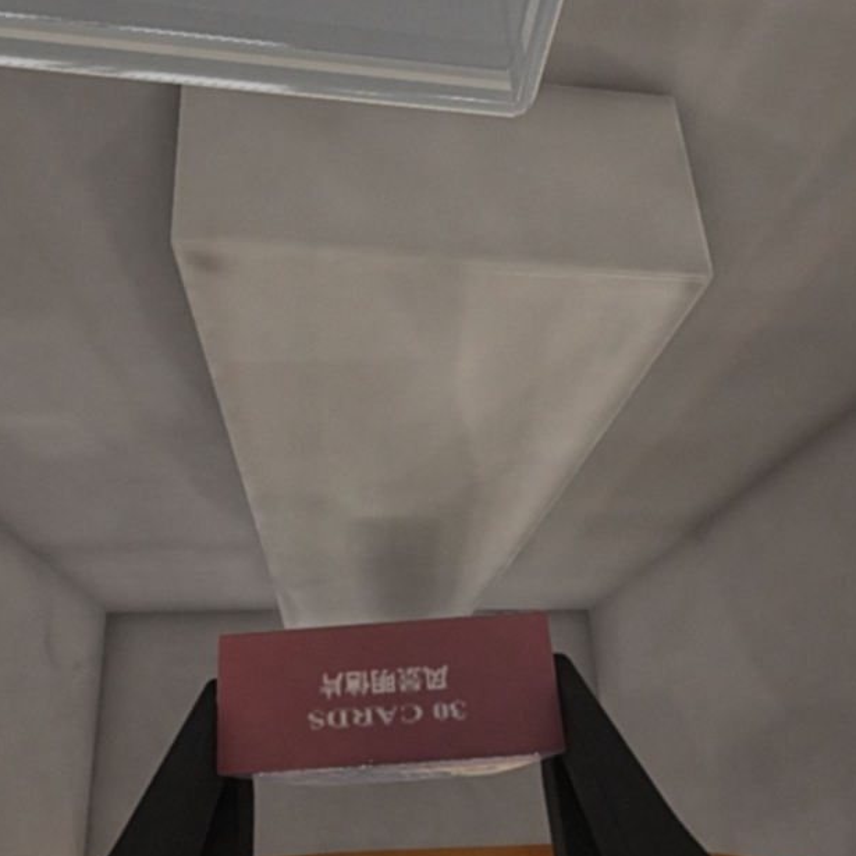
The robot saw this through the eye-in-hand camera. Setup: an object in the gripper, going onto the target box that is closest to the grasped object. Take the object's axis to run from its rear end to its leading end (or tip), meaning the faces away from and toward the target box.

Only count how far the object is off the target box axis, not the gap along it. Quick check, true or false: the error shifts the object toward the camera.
False
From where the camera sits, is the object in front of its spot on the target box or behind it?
behind
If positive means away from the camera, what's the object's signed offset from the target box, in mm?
+9.7 mm
